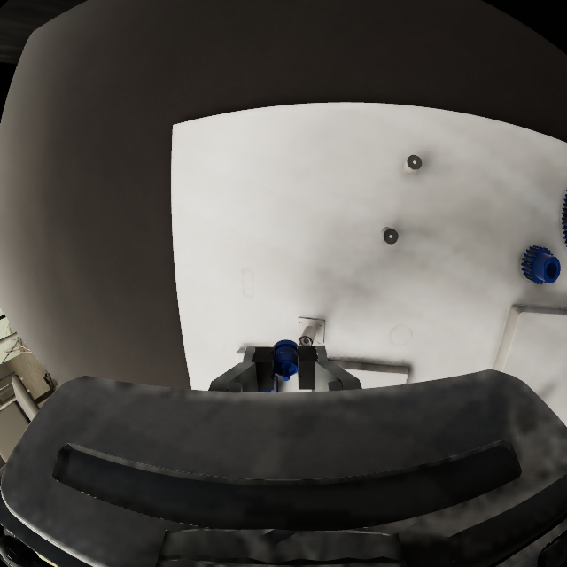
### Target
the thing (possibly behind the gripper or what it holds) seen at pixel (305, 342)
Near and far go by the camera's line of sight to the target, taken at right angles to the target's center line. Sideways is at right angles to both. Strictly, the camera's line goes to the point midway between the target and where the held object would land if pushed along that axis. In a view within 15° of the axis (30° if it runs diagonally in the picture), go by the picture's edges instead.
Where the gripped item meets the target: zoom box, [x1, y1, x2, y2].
[240, 310, 340, 410]
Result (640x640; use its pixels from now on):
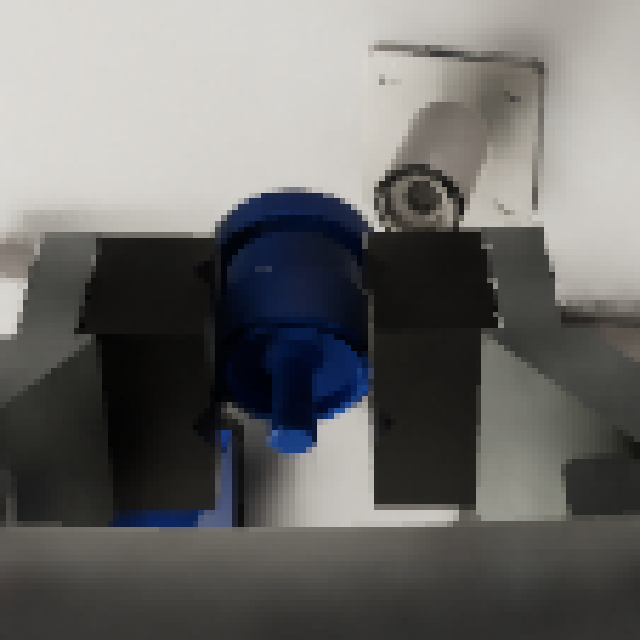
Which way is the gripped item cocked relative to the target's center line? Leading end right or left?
left
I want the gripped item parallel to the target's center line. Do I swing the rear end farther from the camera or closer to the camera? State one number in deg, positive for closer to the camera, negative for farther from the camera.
9
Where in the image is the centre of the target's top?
(418, 208)
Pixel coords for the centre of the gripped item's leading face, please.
(294, 246)
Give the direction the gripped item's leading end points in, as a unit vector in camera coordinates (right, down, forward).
[0.01, -0.51, 0.86]
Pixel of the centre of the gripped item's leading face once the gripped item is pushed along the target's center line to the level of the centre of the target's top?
(324, 192)
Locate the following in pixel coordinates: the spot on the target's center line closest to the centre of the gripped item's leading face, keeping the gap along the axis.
(393, 263)
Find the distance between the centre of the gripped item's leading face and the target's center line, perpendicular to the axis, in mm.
8.8
